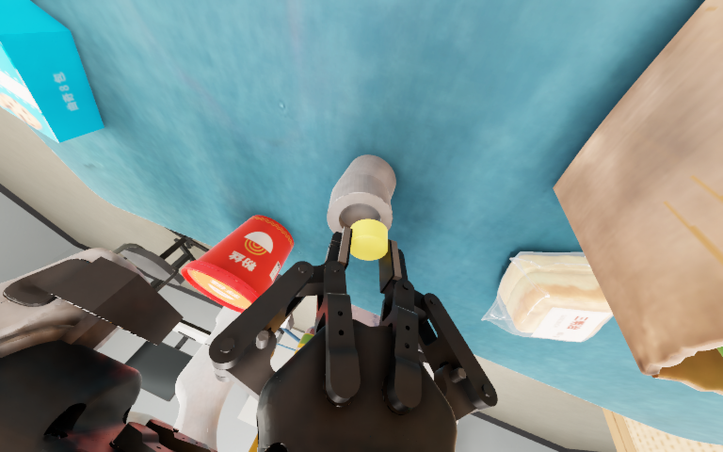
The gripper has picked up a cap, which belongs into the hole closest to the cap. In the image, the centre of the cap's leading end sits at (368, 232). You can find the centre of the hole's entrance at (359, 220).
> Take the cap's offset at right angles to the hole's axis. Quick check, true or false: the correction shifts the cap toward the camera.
False
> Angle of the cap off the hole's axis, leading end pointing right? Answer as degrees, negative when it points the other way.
3
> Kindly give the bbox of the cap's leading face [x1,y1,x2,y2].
[349, 218, 387, 244]
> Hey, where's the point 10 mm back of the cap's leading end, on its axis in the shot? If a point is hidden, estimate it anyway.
(368, 242)
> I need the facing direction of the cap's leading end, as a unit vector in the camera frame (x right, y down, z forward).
[0.07, -0.72, 0.69]
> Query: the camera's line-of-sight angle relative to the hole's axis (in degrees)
40
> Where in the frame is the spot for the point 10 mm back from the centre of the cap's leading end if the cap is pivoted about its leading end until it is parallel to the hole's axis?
(368, 241)
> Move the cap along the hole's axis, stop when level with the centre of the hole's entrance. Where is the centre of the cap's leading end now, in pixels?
(368, 218)
